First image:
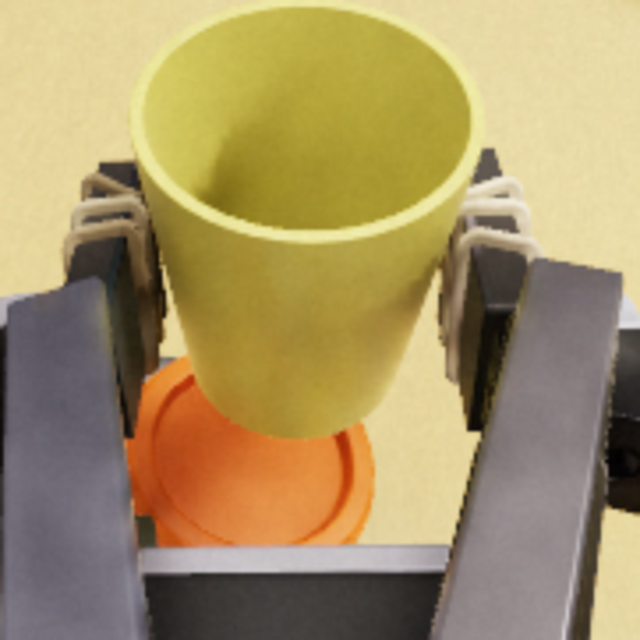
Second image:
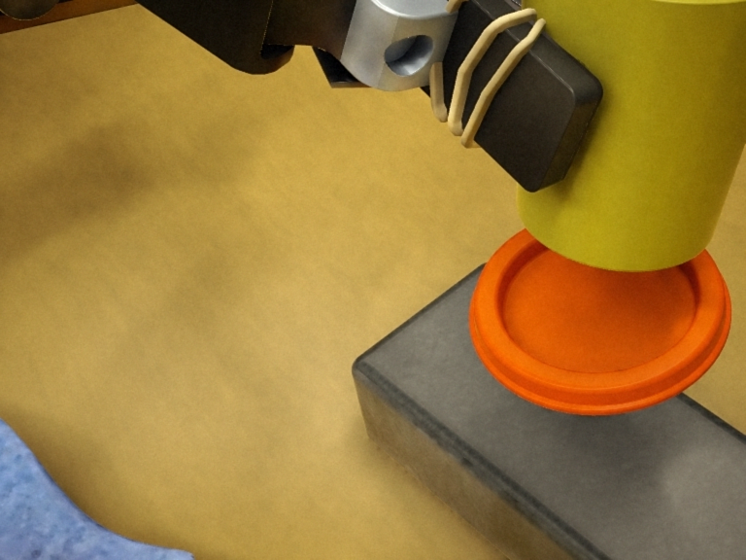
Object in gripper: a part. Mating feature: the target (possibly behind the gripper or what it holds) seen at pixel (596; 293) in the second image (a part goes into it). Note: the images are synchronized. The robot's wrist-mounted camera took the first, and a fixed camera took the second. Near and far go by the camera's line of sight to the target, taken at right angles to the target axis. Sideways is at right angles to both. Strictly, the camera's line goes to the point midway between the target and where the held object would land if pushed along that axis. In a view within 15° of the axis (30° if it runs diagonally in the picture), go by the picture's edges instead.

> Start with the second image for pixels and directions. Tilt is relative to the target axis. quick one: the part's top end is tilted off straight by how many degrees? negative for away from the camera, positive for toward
-10°
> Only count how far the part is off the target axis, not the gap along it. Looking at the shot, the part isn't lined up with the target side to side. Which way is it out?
Right
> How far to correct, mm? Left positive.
4.0 mm
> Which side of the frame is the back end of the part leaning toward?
Right
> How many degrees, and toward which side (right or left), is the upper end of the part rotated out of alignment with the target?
11° to the right
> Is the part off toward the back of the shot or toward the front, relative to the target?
Toward the front
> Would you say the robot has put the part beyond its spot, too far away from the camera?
No
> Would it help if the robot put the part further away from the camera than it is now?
Yes
